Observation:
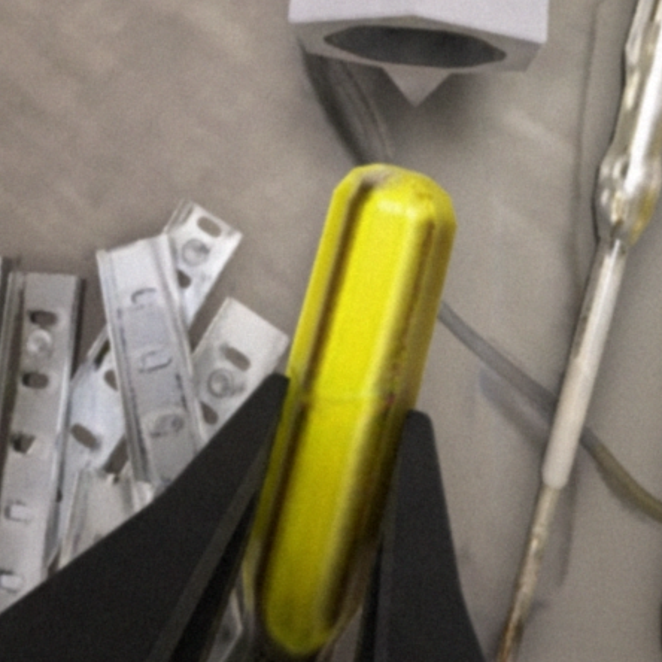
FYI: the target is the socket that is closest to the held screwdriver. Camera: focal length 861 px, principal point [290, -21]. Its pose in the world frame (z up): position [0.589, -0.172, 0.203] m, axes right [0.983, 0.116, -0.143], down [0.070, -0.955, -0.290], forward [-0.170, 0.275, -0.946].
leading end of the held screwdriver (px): [403, 170]
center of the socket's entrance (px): [414, 48]
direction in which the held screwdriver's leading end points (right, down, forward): [0.24, -0.97, 0.07]
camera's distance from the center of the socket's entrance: 14.1 cm
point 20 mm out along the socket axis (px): [404, 174]
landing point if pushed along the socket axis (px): [412, 47]
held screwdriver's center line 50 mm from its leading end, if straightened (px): [374, 537]
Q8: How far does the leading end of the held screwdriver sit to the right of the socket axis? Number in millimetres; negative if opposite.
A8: -0.2
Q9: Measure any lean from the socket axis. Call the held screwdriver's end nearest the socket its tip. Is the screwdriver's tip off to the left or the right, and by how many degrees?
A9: The right, 9°
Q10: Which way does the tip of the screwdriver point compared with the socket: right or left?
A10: Right
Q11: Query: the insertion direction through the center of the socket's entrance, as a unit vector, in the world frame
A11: [0.00, 1.00, 0.00]
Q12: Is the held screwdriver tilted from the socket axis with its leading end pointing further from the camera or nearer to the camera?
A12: nearer
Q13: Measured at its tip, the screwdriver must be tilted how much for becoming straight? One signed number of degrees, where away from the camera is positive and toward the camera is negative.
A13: +11°
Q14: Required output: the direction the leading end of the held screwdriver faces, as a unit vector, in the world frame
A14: [0.16, 0.97, 0.18]
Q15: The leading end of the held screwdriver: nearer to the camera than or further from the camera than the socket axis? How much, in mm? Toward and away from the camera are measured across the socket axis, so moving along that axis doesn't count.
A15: nearer, 0.7 mm
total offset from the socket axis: 0.7 mm
